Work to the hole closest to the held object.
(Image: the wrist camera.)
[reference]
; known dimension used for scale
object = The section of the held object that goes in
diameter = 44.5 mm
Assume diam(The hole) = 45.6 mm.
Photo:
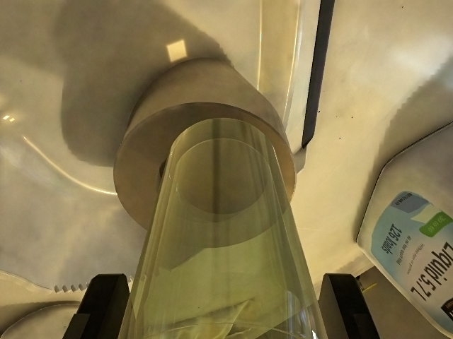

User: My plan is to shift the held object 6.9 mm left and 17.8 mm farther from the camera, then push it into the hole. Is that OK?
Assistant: No. Tilt the held object's tail end 4° farther from the camera, pivoting on its leading end. Then make that move, and guide it straight in.
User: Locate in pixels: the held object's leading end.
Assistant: [222, 166]
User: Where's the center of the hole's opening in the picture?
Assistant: [205, 186]
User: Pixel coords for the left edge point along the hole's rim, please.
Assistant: [155, 185]
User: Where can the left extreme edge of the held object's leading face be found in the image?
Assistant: [168, 164]
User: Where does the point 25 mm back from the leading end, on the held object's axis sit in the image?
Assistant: [222, 203]
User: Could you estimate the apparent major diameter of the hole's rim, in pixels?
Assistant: 100
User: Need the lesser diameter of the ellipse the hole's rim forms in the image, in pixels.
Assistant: 78
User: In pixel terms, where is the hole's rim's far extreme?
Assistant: [205, 223]
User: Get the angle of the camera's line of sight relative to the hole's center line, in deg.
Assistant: 38
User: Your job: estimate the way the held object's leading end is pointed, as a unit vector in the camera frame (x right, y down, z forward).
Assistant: [-0.01, -0.52, 0.85]
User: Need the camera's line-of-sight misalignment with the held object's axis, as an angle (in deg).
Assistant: 31
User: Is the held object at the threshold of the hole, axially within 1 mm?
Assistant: No
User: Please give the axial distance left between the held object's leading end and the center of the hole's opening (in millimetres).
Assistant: 9.0
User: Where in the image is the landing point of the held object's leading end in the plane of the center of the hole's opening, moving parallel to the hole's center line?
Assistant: [222, 154]
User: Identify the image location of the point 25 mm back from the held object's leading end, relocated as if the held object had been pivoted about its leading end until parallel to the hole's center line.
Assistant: [222, 207]
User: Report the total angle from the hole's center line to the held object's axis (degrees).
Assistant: 4
